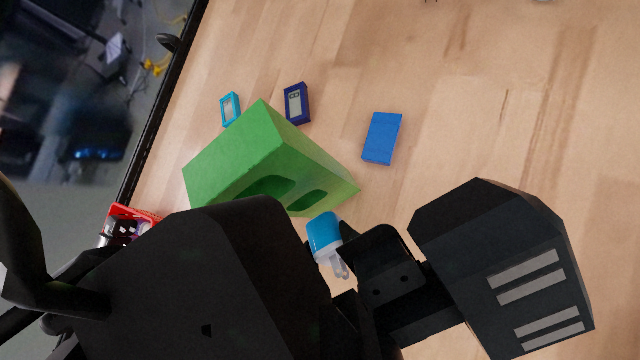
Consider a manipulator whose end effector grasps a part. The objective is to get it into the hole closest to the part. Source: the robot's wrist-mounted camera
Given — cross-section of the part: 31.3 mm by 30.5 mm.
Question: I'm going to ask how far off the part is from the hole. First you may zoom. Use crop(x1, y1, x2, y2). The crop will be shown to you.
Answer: crop(270, 170, 410, 310)
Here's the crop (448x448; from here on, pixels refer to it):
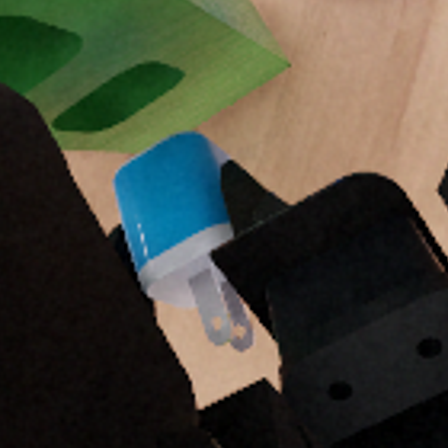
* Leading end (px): [170, 164]
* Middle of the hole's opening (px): [121, 99]
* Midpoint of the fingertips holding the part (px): [185, 208]
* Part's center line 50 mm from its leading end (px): [234, 342]
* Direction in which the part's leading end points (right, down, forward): [-0.29, -0.69, 0.67]
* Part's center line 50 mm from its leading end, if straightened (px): [259, 338]
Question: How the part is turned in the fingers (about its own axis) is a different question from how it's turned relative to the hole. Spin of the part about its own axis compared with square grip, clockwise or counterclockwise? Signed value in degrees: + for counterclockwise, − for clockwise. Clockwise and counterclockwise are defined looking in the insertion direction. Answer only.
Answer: +2
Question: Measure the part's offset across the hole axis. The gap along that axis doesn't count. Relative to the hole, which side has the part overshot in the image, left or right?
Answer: Right
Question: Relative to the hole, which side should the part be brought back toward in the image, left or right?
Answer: Left
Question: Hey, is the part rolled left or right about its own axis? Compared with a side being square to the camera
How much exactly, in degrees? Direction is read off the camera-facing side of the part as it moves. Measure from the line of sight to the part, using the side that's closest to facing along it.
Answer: Left, 21 degrees
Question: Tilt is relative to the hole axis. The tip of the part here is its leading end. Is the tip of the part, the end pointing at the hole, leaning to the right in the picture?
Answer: Yes
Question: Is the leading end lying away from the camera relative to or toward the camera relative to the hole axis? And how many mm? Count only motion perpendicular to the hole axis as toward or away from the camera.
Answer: Unclear from this view: somewhere between 1.0 mm toward and 11.0 mm away. A closer look or another angle would help.
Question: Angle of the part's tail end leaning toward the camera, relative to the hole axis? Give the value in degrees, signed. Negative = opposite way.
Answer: +20
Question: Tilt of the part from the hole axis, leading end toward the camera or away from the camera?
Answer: Away
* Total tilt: 21 degrees
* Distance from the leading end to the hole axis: 8.7 mm
